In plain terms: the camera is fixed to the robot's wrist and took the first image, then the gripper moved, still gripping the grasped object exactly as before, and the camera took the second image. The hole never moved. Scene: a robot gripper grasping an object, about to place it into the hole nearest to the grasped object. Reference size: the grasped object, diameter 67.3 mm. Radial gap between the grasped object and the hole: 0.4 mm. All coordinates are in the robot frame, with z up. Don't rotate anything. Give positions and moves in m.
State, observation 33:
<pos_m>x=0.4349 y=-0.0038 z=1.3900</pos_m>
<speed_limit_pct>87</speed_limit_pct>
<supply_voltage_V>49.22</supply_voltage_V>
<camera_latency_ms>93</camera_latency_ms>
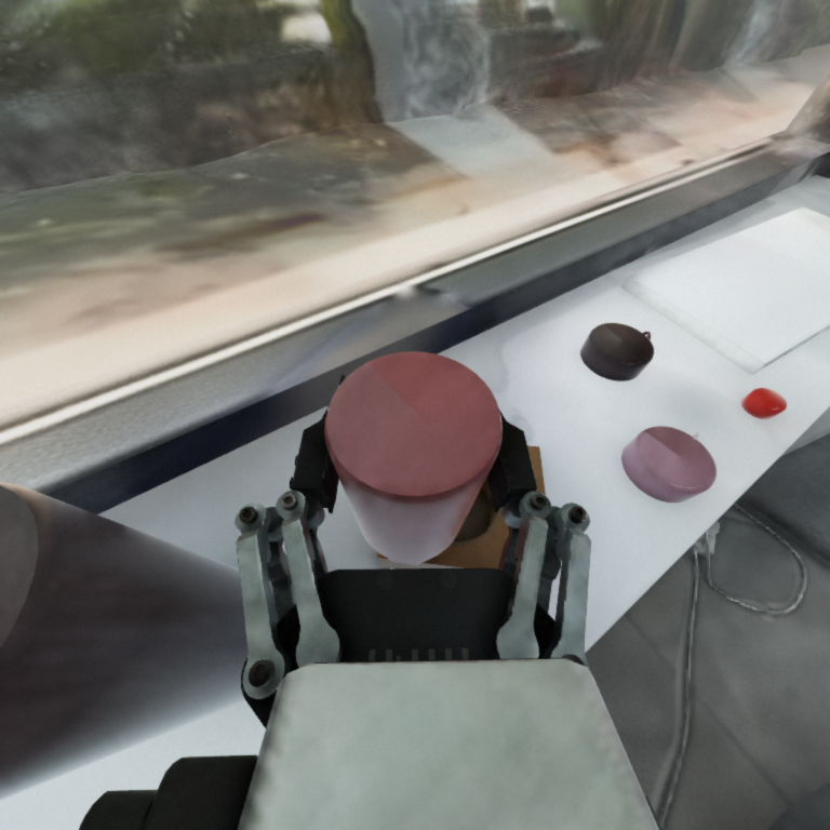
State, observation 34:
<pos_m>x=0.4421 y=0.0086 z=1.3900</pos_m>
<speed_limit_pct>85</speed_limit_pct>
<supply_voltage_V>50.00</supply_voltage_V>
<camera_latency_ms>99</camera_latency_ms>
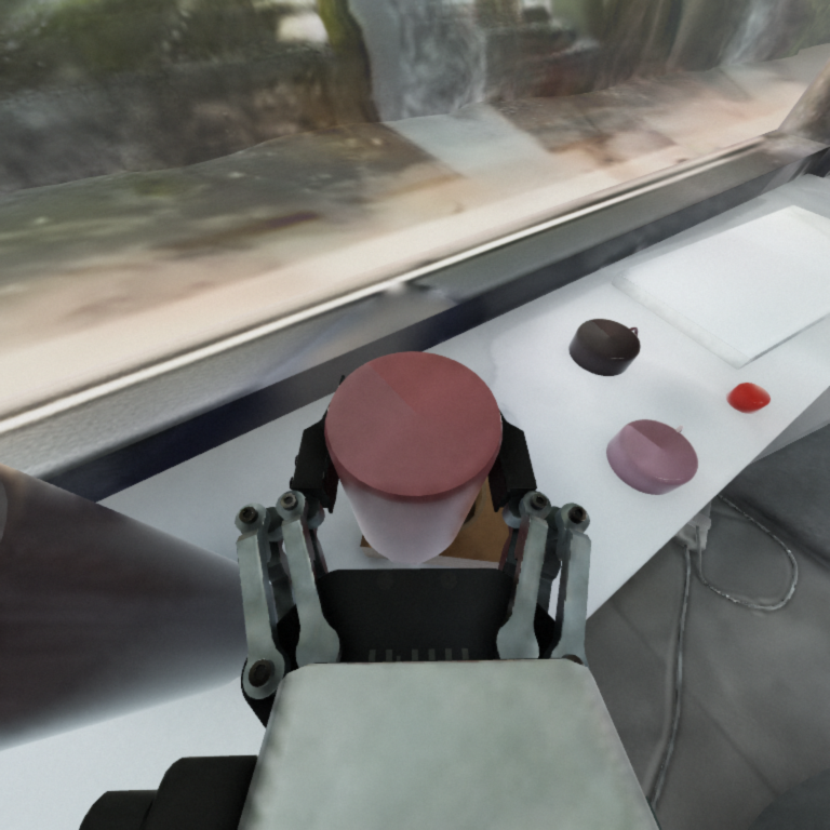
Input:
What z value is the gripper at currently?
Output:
1.3900
